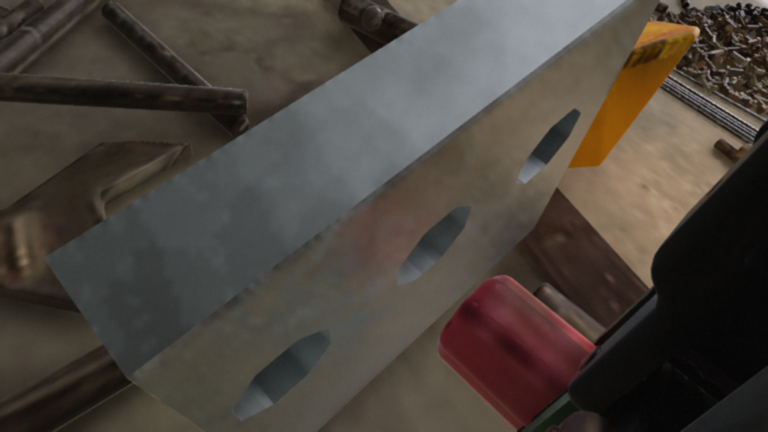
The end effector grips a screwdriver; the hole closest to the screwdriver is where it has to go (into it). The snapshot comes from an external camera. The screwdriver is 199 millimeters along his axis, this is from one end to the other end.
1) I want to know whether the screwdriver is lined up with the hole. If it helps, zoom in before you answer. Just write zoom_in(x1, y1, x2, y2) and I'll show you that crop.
zoom_in(330, 112, 650, 432)
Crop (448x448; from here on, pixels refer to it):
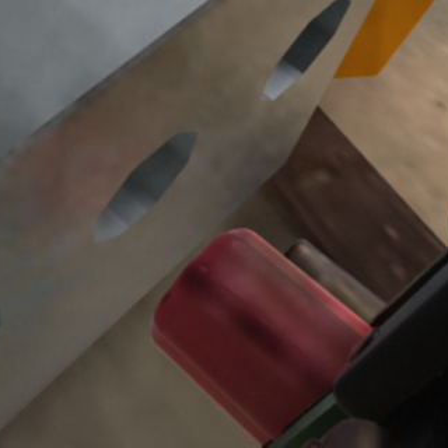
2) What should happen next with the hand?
Swing the screwdriver's tail end 2° down in the image and 2° away from the camera, pivoting on its leading end. Shift the screwdriver 5.8 mm up in the image. Then slide it straight in.
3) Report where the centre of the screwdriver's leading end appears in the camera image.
(190, 276)
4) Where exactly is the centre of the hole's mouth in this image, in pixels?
(146, 187)
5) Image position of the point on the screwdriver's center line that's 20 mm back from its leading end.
(291, 364)
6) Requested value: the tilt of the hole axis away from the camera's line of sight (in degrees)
75°
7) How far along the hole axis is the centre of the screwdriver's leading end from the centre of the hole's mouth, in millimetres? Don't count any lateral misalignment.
15.3 mm
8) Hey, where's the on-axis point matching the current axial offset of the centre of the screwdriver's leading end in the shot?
(214, 250)
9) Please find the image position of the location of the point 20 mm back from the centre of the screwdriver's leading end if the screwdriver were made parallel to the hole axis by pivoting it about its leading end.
(287, 368)
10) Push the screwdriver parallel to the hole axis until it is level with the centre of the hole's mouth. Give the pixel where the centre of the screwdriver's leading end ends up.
(122, 213)
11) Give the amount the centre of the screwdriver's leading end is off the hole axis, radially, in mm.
5.8 mm
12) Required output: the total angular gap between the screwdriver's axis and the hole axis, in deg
3°
